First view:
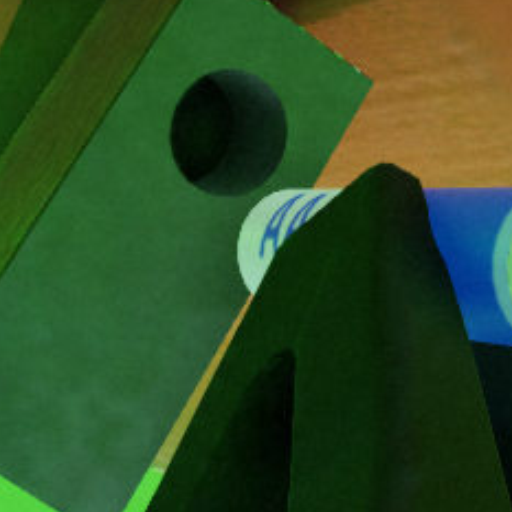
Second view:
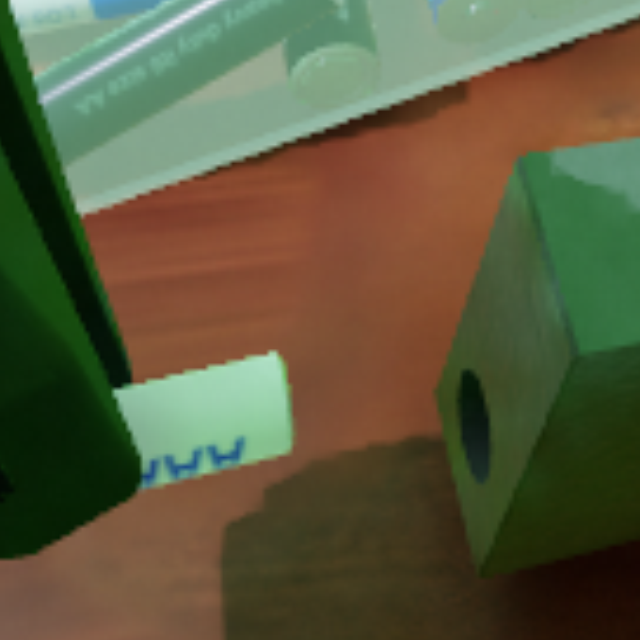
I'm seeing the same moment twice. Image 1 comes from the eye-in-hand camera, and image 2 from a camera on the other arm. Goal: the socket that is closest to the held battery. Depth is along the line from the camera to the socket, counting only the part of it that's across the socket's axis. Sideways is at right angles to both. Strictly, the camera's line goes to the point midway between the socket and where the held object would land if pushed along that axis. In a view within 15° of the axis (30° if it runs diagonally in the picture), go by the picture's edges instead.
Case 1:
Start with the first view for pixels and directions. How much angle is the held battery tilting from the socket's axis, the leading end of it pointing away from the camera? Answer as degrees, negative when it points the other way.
-2
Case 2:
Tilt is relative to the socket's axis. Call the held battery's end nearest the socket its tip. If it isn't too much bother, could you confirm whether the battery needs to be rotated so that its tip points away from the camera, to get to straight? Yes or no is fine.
Yes
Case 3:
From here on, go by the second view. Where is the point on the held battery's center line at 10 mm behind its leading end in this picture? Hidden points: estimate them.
(191, 424)
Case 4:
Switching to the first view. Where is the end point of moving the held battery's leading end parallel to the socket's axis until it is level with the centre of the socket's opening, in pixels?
(207, 225)
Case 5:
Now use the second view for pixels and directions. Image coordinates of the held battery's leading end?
(286, 401)
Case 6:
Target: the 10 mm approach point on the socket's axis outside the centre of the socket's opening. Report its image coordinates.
(389, 443)
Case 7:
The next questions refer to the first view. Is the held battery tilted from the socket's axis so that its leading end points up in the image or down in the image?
Down
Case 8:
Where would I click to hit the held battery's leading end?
(289, 249)
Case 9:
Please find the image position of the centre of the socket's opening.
(229, 132)
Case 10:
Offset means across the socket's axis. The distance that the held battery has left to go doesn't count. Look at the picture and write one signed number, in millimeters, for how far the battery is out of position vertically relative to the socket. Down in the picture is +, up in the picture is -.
+9.3 mm
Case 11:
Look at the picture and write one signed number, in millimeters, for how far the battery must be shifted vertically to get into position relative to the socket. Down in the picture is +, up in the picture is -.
-9.3 mm
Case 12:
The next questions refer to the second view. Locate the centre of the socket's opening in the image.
(474, 425)
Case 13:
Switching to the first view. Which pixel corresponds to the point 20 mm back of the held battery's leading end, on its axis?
(397, 257)
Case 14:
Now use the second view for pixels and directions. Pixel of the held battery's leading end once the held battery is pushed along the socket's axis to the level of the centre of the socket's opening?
(482, 362)
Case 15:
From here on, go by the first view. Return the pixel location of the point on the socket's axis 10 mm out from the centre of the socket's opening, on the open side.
(264, 137)
